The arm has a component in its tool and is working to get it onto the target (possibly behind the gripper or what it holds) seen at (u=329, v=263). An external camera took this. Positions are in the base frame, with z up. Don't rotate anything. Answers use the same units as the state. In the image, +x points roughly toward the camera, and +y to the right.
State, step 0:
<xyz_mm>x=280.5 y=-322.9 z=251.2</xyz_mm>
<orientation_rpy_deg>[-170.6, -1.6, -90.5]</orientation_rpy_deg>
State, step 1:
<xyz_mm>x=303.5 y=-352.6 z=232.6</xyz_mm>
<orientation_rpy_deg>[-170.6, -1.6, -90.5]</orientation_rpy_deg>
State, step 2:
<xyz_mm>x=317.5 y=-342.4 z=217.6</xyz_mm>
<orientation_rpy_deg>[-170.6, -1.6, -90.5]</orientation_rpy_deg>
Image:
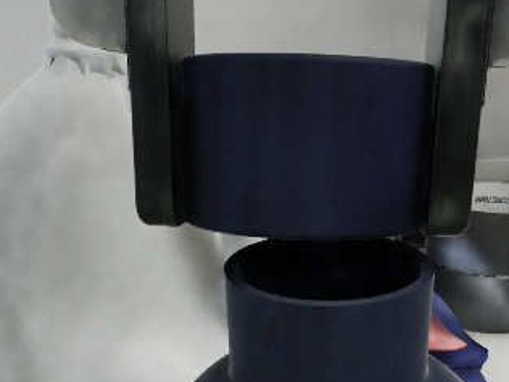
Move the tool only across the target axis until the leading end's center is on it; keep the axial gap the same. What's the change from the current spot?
x=6.4 y=4.4 z=0.0

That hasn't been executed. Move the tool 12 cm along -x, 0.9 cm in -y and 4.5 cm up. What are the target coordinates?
x=197.5 y=-351.4 z=262.6

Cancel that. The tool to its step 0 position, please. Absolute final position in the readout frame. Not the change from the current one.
x=280.5 y=-322.9 z=251.2
